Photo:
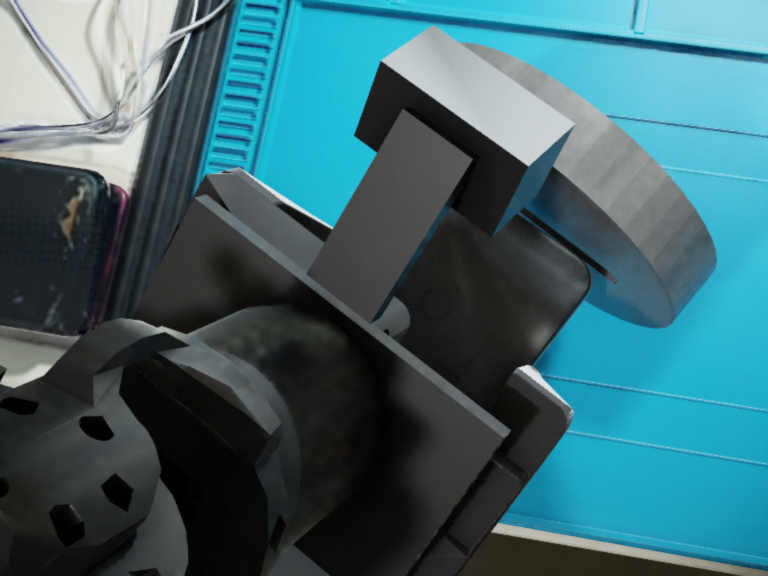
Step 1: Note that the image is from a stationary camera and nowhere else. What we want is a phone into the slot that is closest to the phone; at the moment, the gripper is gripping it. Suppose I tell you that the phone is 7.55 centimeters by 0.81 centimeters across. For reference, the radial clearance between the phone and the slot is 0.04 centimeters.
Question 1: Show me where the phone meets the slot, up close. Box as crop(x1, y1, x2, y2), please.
crop(390, 0, 760, 370)
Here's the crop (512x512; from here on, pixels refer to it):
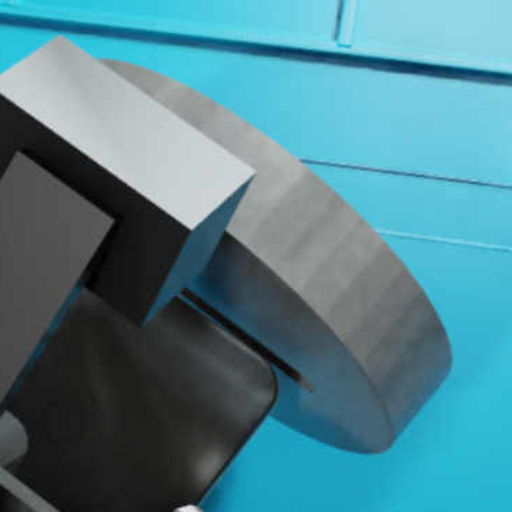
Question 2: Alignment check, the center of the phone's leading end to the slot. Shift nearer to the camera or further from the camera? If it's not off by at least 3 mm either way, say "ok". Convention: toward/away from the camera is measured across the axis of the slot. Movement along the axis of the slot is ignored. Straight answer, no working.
further
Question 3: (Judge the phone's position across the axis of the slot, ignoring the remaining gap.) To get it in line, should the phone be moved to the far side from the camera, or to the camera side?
To the far side from the camera, 11 mm.
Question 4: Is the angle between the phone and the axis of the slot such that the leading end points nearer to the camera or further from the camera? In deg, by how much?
nearer, 1 deg
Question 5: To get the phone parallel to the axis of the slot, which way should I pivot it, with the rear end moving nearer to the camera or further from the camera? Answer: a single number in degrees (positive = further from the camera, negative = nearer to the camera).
-1
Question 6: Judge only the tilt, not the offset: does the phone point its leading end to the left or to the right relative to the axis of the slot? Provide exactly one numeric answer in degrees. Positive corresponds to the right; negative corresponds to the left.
-2
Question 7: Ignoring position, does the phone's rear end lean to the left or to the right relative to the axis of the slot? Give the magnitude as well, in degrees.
right, 2 deg
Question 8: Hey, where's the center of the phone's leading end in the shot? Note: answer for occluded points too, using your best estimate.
(170, 291)
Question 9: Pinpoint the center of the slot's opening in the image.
(193, 298)
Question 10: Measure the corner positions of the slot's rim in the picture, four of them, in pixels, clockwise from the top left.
(77, 204), (315, 385), (312, 394), (79, 216)
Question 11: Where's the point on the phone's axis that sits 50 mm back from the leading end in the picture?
(45, 449)
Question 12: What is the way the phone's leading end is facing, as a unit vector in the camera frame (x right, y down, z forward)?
[0.62, -0.78, 0.11]
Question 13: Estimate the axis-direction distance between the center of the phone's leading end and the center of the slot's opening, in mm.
5 mm
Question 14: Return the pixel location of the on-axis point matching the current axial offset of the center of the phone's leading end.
(180, 314)
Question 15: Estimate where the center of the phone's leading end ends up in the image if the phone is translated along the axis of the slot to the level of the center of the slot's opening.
(183, 275)
